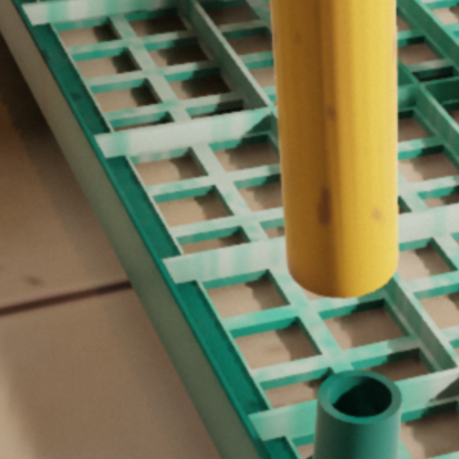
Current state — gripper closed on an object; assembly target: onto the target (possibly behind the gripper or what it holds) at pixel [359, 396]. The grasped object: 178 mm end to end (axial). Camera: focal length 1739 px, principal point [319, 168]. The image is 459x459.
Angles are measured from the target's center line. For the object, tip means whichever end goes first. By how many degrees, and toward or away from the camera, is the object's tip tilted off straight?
7 degrees, away from the camera.
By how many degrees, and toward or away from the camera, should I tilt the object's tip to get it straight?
7 degrees, toward the camera.
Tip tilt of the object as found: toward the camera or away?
As found, the tip is tilted 7° away from the camera.
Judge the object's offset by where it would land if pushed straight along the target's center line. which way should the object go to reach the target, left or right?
right
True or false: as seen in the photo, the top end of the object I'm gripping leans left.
True
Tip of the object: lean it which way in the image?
Left
